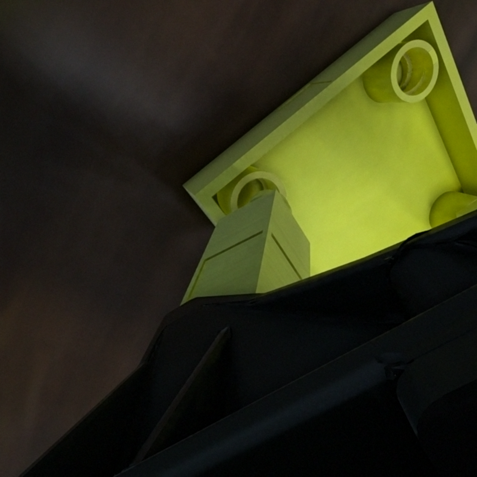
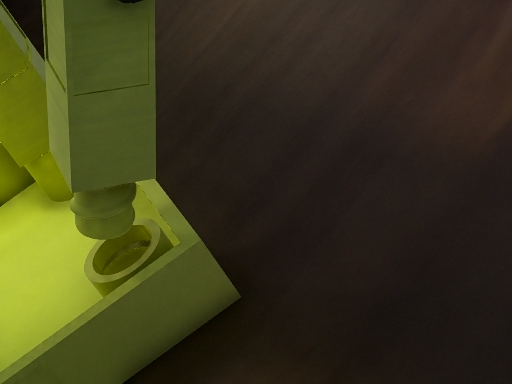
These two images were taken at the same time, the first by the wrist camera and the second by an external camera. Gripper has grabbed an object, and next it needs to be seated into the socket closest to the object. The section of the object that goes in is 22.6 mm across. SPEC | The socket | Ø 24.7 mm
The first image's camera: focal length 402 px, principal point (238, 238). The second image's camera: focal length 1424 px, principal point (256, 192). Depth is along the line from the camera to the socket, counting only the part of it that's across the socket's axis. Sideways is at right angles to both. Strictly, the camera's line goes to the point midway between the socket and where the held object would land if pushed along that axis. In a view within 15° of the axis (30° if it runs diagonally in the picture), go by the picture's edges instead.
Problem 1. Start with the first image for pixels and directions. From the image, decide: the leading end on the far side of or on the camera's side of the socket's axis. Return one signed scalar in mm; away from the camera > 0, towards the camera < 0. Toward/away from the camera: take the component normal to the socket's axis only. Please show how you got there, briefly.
The first image: leading end at (268, 208), socket at (259, 201)
The second image: leading end at (104, 224), socket at (121, 249)
Let g be the gap along the axis, d the offset away from the first image's camera, and s the offset downward in the first image
s ≈ 0.6 mm
In the first image it looks 5.8 mm out along the axis: 0.43 g + 0.91 d = 5.8
In the second image it looks 11.0 mm out along the axis: 0.85 g + 0.49 d + 0.19 s = 11.0
Solving: g = 12.6 mm, d = 0.4 mm
Answer: +0.4
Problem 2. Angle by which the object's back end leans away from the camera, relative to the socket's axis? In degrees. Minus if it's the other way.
-19
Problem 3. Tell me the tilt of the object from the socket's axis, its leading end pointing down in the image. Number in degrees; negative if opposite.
-23
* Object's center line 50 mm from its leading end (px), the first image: (257, 259)
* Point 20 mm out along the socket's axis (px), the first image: (274, 209)
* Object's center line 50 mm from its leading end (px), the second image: (100, 101)
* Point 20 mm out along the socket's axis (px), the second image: (93, 211)
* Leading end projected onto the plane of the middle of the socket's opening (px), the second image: (122, 248)
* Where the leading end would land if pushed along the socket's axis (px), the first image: (259, 202)
